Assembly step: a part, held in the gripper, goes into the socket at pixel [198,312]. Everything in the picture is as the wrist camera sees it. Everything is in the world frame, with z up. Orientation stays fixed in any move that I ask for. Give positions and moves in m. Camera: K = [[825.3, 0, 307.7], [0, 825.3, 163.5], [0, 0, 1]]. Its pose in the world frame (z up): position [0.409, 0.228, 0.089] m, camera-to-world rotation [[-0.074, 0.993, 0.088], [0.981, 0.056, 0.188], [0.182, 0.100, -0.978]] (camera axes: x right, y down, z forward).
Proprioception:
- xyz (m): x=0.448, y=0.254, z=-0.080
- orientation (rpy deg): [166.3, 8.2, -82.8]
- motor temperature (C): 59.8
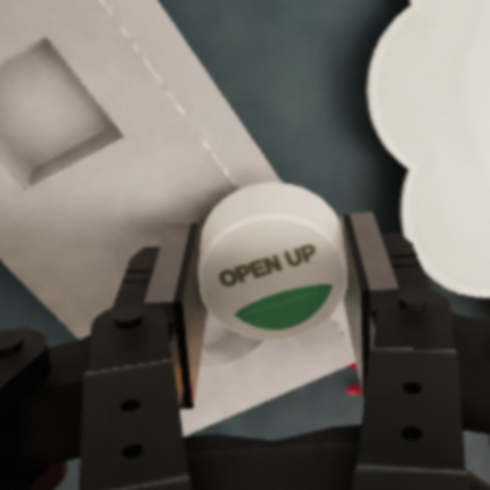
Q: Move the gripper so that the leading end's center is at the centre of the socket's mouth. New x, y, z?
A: x=0.469, y=0.240, z=-0.100
